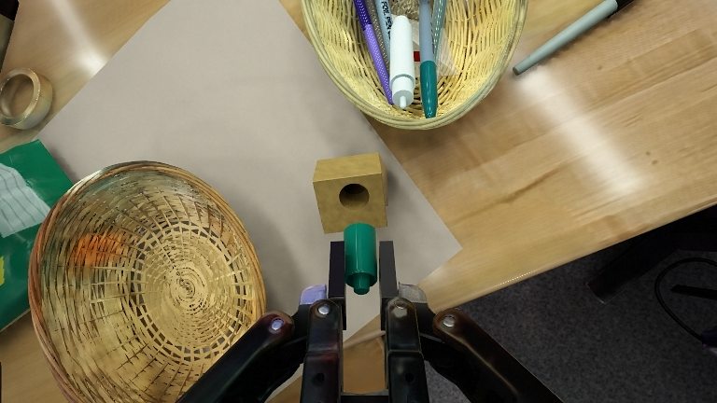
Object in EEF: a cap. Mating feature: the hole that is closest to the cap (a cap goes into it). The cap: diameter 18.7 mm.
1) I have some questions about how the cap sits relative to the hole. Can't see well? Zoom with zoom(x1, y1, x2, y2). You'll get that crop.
zoom(260, 160, 430, 330)
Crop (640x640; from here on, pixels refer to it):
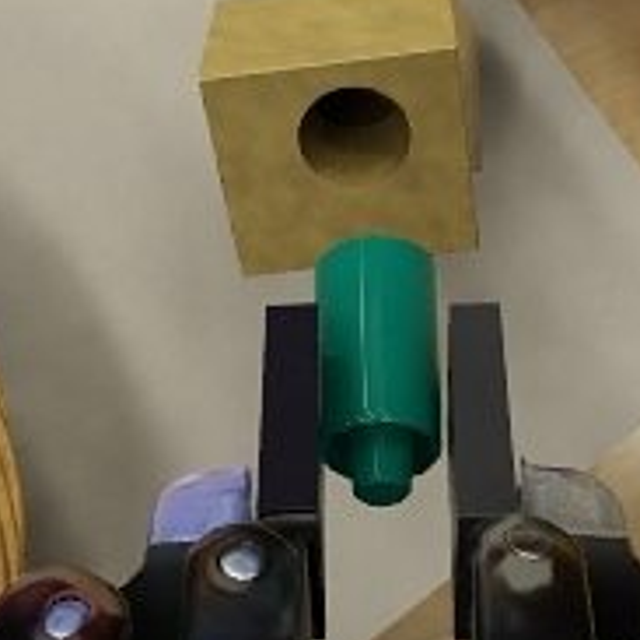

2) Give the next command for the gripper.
Swing the cap's tail end 17 deg toward the camera, pivoting on its leading end. Shift the cap 3.1 mm left and 3.9 mm toward the camera. Then guide it straight in.

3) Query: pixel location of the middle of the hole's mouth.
(354, 137)

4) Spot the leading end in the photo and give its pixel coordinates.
(375, 275)

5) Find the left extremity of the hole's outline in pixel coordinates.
(297, 138)

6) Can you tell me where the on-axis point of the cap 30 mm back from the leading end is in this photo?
(380, 453)

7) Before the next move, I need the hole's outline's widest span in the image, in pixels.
114 px

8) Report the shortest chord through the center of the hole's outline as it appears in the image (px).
99 px

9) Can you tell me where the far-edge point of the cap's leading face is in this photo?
(375, 313)

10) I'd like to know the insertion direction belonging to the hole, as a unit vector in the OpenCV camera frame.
[-0.01, -0.50, 0.87]

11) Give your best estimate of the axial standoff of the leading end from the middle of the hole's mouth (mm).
35.5 mm

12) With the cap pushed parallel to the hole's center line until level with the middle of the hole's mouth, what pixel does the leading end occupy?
(372, 157)

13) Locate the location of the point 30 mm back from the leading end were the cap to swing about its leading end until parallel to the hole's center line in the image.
(379, 409)
